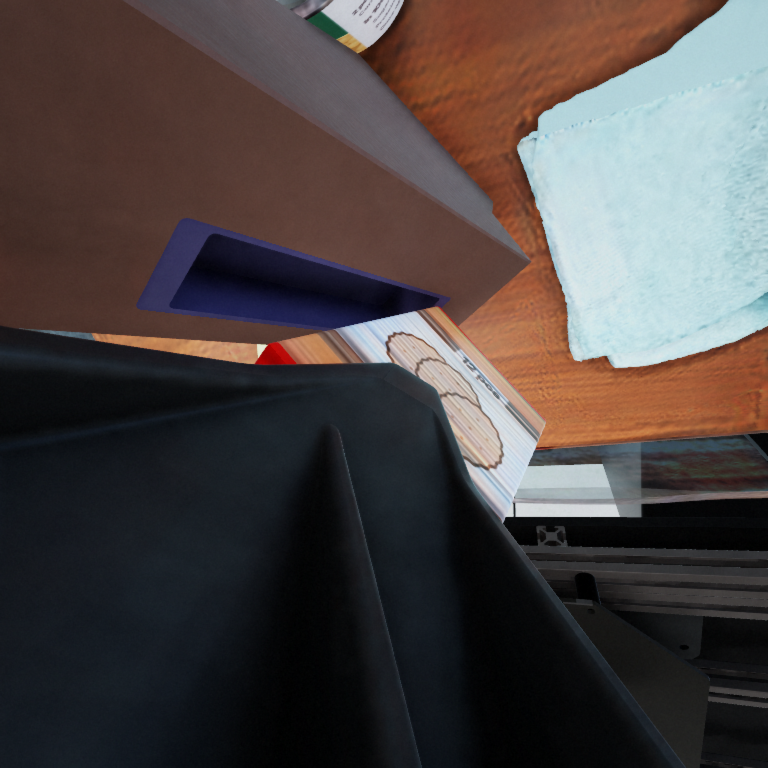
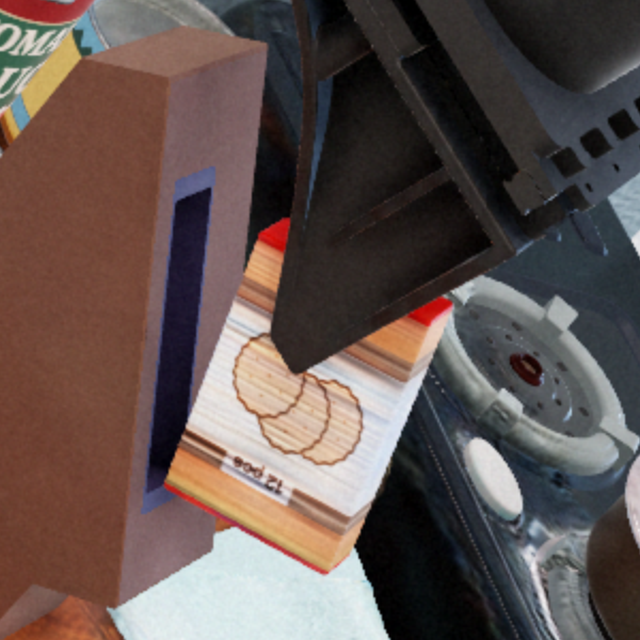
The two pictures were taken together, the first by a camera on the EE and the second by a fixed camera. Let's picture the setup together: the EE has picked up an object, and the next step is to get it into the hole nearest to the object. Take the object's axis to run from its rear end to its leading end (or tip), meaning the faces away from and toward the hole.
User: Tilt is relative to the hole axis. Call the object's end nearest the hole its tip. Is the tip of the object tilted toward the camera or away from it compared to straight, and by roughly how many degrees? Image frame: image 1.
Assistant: Toward the camera, 11°
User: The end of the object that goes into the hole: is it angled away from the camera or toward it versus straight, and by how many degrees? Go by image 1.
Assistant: Toward the camera, 11°
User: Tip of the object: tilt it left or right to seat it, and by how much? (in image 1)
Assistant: Right by 11°
